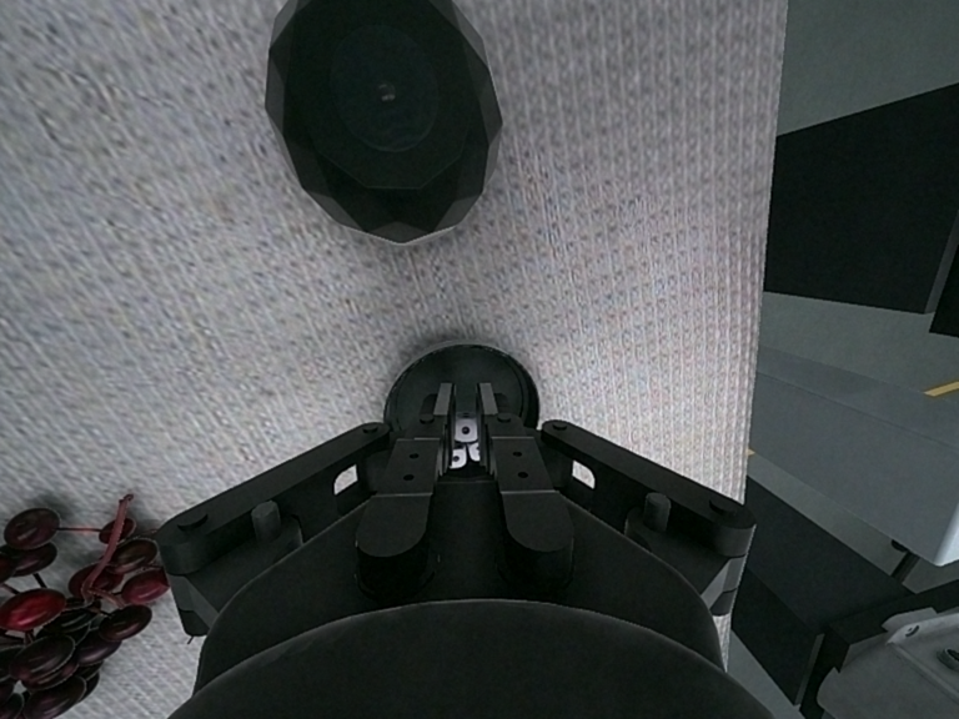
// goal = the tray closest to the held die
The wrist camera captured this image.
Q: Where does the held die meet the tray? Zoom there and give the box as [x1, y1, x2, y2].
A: [310, 240, 580, 510]
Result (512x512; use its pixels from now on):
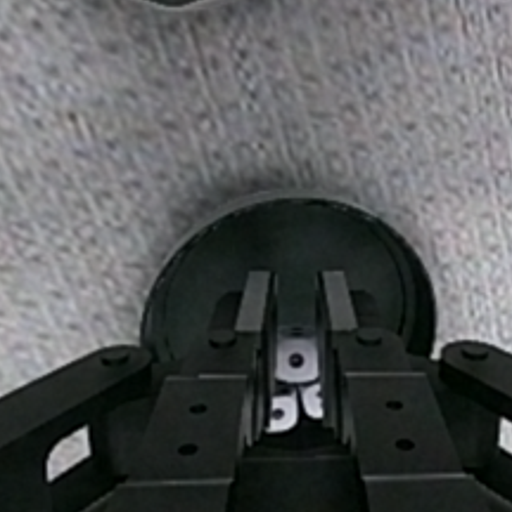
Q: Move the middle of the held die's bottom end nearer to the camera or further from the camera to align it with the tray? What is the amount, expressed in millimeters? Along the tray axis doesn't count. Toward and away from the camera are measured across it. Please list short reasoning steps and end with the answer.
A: Leading end at (296, 345), tray at (294, 341)
Gap along the axis ≈ 1.4 mm
Pushed straight in, it lands at (295, 342)
Its miss has a component of 1.8 px further from the camera
Scale that way ≈ 3.21 px/mm
Offset = 1.8 / 3.21 = 0.6 mm
Answer: 0.6 mm nearer
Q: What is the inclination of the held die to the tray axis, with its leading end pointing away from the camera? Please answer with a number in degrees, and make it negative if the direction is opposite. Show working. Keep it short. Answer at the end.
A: Leading end at (296, 345)
10 mm back along its center line: (296, 358)
If it were straight, that would be at (302, 365)
The difference has a component of 7.2 px nearer to the camera
At about 3.38 px/mm, that's 7.2 / 3.38 = 2.1 mm
Its tail end leans asin(2.1 / 10) = 12° that way, so its leading end points further from the camera
Answer: 12
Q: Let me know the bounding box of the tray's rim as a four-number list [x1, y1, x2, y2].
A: [144, 202, 433, 460]
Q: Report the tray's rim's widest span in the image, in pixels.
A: 293
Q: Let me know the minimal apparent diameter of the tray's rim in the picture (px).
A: 253
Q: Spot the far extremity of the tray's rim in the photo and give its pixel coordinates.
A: (326, 453)
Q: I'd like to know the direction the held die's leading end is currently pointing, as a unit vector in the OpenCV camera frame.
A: [-0.03, -0.15, 0.99]
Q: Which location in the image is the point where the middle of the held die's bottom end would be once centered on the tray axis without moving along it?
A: (295, 343)
